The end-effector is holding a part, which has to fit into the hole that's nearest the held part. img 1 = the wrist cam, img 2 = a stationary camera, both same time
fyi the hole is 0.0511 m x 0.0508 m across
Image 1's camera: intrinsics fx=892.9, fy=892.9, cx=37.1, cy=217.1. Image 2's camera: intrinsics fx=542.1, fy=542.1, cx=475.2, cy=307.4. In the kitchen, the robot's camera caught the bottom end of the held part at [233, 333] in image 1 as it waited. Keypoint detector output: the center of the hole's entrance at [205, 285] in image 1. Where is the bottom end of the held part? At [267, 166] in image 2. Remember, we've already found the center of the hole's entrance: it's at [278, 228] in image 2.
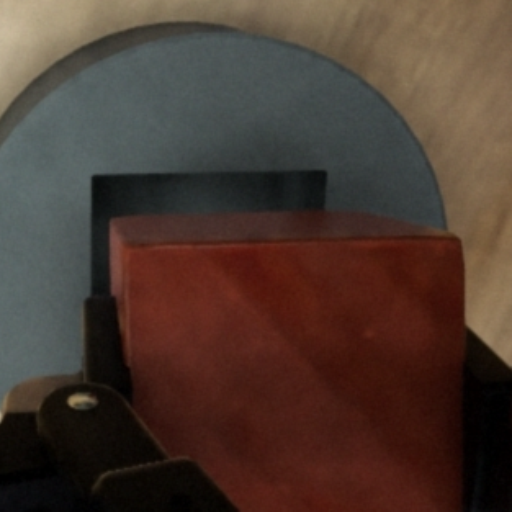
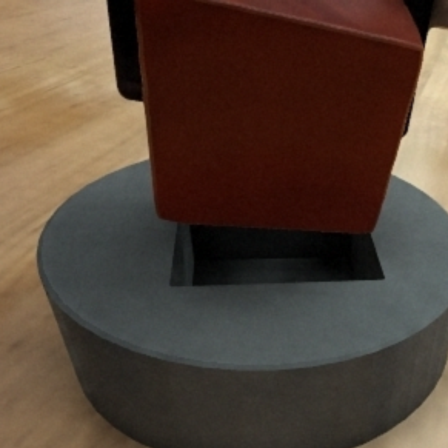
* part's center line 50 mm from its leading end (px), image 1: [291, 407]
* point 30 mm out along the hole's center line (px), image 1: [243, 340]
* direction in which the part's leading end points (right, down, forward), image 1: [0.05, -0.09, 0.99]
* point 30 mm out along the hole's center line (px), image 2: [274, 124]
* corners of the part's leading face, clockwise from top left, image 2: [164, 99], [346, 125], [374, 236], [154, 224]
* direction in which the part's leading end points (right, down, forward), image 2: [-0.34, 0.64, 0.69]
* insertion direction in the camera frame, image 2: [-0.19, 0.77, 0.61]
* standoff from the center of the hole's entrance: 16.4 mm
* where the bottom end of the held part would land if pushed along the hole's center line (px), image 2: [269, 219]
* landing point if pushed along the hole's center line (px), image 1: [214, 304]
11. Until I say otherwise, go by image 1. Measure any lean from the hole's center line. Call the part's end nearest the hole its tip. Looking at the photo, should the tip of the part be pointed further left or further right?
It should be pointed further left.
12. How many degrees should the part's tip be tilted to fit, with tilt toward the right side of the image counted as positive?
-6°
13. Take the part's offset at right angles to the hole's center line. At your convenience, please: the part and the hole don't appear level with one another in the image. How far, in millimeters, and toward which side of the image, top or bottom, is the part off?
Toward the bottom, 4.5 mm
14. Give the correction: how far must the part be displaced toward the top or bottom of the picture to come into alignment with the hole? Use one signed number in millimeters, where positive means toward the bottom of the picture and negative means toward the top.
-4.5 mm
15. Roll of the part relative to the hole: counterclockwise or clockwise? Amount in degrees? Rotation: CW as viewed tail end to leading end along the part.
counterclockwise, 1 degree
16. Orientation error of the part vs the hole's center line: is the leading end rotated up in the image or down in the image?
down
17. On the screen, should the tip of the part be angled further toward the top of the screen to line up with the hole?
Yes
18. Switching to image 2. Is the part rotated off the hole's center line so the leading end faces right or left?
left
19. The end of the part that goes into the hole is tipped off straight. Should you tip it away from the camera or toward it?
toward
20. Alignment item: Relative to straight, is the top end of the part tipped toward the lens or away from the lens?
The top end is tipped 11° toward the lens.
